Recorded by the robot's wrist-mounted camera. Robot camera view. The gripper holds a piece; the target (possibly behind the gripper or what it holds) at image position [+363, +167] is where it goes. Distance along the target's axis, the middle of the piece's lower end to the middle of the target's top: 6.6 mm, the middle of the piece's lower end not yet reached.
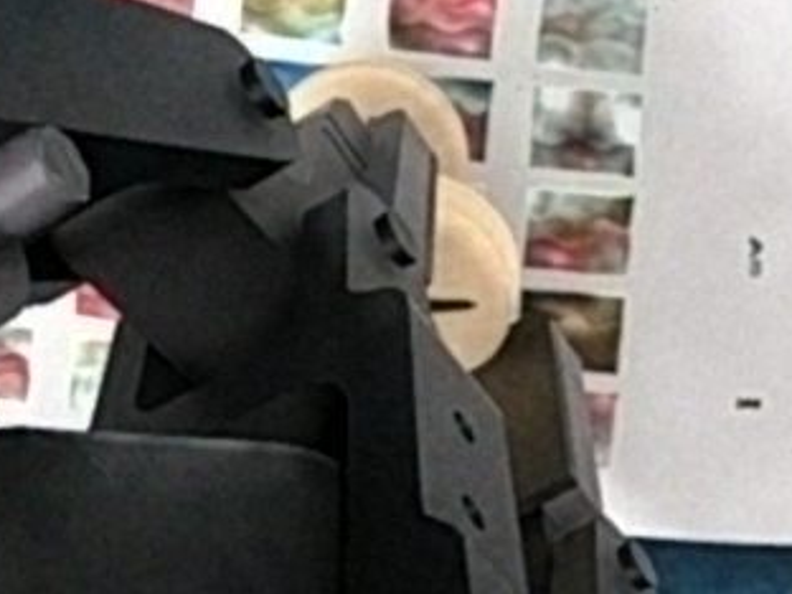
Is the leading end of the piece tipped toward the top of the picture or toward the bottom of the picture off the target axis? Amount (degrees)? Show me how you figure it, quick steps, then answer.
Leading end at (412, 259)
10 mm back along its center line: (396, 302)
If it were straight, that would be at (410, 276)
The difference has a component of 27.8 px toward the bottom of the picture
At about 8.71 px/mm, that's 27.8 / 8.71 = 3.2 mm
Its rear end leans asin(3.2 / 10) = 19° that way, so its leading end points toward the top of the picture
So: 19° up
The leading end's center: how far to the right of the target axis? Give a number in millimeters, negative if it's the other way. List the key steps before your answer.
Leading end at (412, 259), target at (363, 167)
Gap along the axis ≈ 6.6 mm
Pushed straight on, it lands at (413, 249)
Its miss has a component of 50.7 px to the right
Scale that way ≈ 8.29 px/mm
Offset = 50.7 / 8.29 = 6.1 mm
So: 6.1
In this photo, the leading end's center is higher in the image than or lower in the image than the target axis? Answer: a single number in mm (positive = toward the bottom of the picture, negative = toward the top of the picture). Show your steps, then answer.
Leading end at (412, 259), target at (363, 167)
Gap along the axis ≈ 6.6 mm
Pushed straight on, it lands at (413, 249)
Its miss has a component of 81.4 px toward the bottom of the picture
Scale that way ≈ 8.1 px/mm
Offset = 81.4 / 8.1 = 10.0 mm
So: 10.0
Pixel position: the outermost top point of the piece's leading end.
(406, 162)
